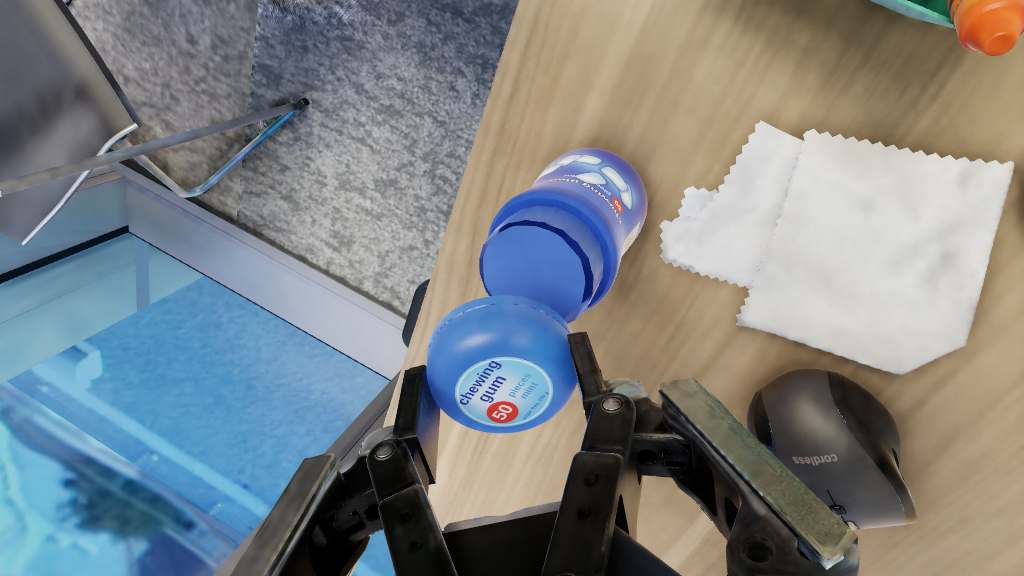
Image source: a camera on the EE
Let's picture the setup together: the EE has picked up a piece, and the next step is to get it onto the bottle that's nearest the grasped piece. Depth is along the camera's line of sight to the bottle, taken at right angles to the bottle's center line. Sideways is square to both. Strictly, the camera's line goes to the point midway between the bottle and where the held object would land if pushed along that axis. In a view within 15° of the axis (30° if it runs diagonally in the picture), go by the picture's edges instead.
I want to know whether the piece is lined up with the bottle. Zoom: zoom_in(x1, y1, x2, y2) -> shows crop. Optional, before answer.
zoom_in(310, 180, 640, 510)
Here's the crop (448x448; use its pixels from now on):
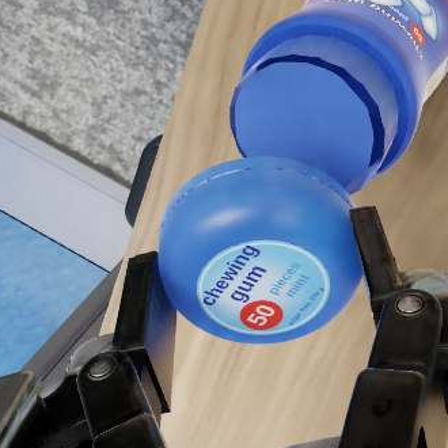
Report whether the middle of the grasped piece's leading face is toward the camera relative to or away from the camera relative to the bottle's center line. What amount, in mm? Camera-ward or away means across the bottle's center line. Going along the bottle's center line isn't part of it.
away, 18 mm
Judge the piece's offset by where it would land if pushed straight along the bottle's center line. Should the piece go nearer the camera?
Yes
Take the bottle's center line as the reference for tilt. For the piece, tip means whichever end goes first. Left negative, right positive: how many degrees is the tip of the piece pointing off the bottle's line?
-24°
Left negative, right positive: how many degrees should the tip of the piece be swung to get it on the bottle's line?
24°
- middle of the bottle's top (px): (301, 131)
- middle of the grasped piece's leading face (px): (260, 234)
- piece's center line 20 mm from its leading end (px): (263, 287)
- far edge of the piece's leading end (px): (216, 299)
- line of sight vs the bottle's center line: 32 degrees
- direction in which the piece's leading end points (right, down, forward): [-0.05, -0.57, 0.82]
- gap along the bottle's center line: 27 mm
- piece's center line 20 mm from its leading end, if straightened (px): (230, 277)
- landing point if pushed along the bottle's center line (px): (293, 187)
